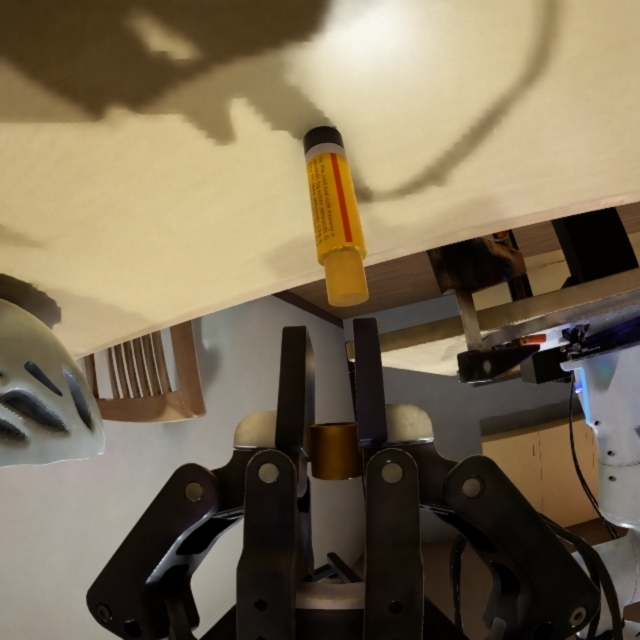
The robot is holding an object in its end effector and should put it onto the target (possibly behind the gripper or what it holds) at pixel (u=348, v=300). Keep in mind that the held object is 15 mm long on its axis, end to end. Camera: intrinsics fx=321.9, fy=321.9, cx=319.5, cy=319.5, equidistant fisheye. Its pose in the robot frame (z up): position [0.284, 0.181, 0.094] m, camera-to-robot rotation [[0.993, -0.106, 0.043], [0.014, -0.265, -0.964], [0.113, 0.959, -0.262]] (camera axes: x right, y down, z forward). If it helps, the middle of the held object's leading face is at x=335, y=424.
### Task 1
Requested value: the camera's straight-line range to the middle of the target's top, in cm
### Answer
9.2 cm
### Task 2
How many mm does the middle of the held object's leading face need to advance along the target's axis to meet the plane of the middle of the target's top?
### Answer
34.2 mm
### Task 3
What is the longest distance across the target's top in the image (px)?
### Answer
41 px
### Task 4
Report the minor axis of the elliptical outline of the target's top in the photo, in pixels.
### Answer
12 px
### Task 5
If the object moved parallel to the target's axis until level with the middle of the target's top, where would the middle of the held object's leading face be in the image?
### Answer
x=322, y=311
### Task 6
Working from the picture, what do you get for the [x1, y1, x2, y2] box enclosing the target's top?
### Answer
[328, 292, 368, 306]
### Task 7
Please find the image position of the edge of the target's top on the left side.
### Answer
x=328, y=302
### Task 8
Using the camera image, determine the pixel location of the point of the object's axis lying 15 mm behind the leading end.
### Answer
x=337, y=473
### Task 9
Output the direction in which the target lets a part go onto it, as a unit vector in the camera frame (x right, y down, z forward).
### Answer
[-0.11, -0.96, 0.26]
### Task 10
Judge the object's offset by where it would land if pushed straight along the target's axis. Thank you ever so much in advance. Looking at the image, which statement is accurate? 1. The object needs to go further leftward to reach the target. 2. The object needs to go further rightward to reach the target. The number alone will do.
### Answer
2
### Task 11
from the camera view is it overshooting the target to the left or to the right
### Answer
to the left
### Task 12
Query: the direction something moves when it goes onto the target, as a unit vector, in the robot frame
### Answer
[0.00, 0.00, -1.00]
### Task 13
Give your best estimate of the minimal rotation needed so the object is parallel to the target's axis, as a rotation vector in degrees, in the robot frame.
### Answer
[0, 4, 0]
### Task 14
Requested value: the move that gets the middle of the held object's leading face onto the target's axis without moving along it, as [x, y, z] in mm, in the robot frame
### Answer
[7.5, 8.8, 0.0]
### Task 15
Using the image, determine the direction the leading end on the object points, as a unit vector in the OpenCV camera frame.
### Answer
[-0.04, -0.97, 0.26]
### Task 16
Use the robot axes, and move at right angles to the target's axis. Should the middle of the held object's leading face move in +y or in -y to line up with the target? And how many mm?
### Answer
+y, 8.8 mm
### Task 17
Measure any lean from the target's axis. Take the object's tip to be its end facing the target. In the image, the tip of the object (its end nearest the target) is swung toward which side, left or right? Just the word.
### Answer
right
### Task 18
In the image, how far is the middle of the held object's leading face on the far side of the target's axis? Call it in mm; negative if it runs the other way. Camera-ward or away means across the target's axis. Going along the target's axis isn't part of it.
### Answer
8.0
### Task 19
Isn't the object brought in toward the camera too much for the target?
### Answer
No
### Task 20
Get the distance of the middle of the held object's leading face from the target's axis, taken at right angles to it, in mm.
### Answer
11.5 mm
